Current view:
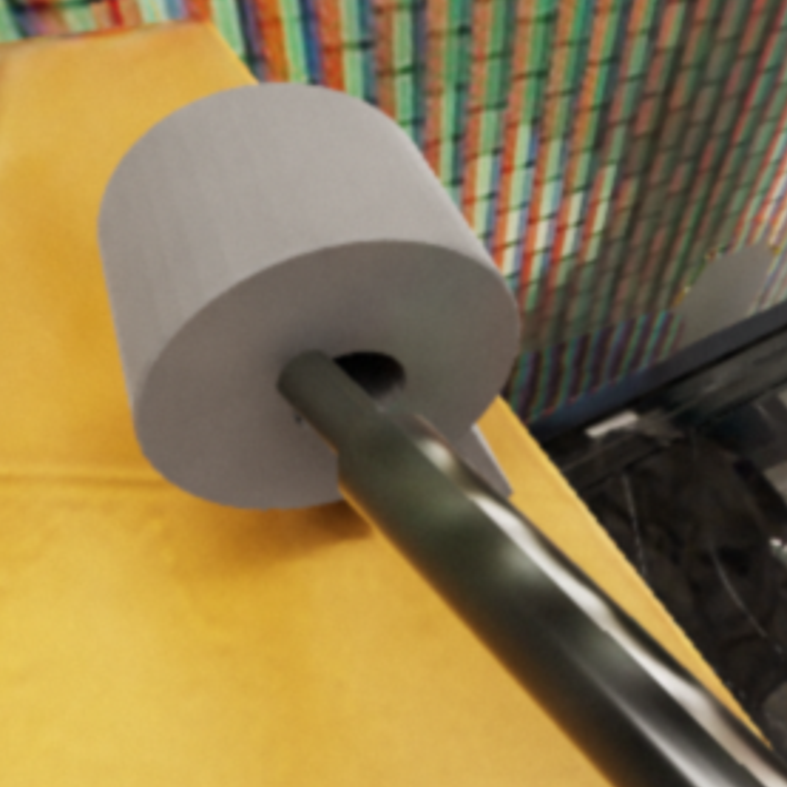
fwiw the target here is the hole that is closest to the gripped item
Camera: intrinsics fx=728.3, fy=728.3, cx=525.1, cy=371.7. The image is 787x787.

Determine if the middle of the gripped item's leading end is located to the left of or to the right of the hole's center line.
Left

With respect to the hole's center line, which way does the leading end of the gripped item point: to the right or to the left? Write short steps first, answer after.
Leading end at (303, 374)
30 mm back along its center line: (509, 584)
If it were straight, that would be at (410, 649)
The difference has a component of 117.5 px to the right
At about 12.81 px/mm, that's 117.5 / 12.81 = 9.2 mm
Its rear end leans asin(9.2 / 30) = 18° that way, so its leading end points to the left
Answer: Left

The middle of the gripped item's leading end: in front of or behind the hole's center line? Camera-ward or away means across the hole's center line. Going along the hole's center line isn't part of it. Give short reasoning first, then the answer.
Leading end at (303, 374), hole at (349, 393)
Gap along the axis ≈ 1.6 mm
Pushed straight in, it lands at (299, 363)
Its miss has a component of 46.6 px toward the viewer
Scale that way ≈ 6.1 px/mm
Offset = 46.6 / 6.1 = 7.6 mm
Answer: In front

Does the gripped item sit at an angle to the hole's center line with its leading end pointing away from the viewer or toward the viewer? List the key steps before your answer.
If it were straight, the gripped item would be seen about 49° from end-on
It's seen about 52° from end-on
Its rear end leans 52 - 49 = 3° away from the viewer, so its leading end points toward the viewer
Answer: Toward
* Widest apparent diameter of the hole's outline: 121 px
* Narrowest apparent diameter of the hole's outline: 73 px
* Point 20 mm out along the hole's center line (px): (414, 544)
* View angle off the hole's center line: 52°
